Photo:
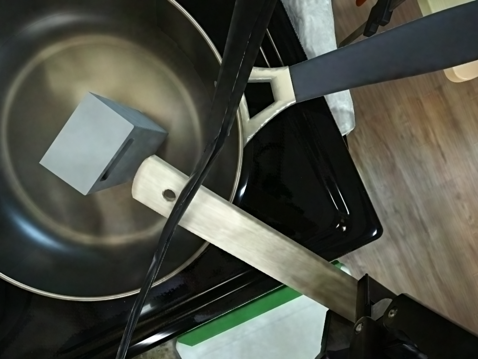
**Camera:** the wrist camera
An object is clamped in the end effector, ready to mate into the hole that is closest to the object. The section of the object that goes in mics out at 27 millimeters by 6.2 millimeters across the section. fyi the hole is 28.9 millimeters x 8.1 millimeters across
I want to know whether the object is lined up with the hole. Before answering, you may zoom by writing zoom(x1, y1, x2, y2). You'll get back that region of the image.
zoom(30, 69, 320, 359)
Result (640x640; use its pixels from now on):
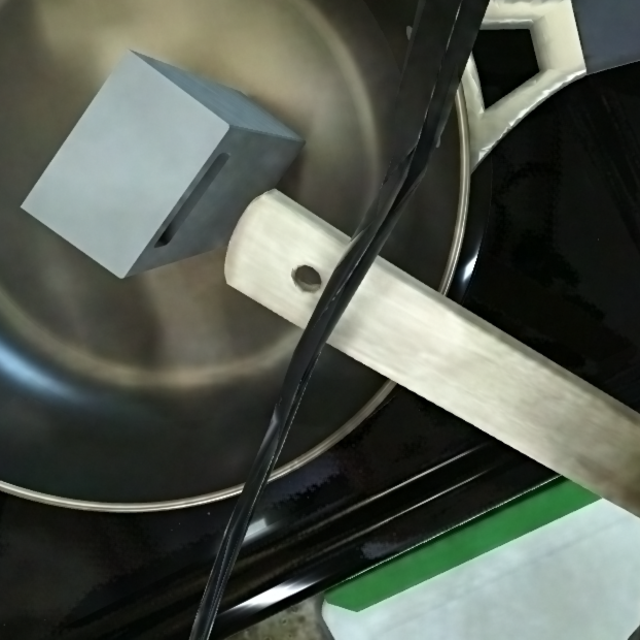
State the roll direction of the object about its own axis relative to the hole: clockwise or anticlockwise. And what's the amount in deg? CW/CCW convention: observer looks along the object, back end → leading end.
17° anticlockwise
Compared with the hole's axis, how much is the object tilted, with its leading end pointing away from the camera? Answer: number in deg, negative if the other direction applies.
5
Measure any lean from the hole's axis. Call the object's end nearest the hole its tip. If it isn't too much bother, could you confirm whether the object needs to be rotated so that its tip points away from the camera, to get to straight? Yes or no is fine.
No
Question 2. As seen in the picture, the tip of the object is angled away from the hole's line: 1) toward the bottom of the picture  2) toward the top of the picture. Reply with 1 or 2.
1
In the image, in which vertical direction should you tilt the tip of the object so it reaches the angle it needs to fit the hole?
Up
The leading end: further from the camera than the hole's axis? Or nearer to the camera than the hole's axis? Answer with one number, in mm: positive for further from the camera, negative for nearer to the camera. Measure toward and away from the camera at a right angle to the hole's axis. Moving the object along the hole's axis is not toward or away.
-4
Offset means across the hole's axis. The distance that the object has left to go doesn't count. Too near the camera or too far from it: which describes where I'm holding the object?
Too near the camera.
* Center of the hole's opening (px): [192, 200]
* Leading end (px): [237, 228]
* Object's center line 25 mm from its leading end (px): [326, 281]
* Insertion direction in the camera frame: [-0.80, -0.60, -0.07]
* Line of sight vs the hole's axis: 73°
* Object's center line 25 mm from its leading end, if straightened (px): [321, 290]
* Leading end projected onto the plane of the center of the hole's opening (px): [190, 194]
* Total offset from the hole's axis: 4 mm
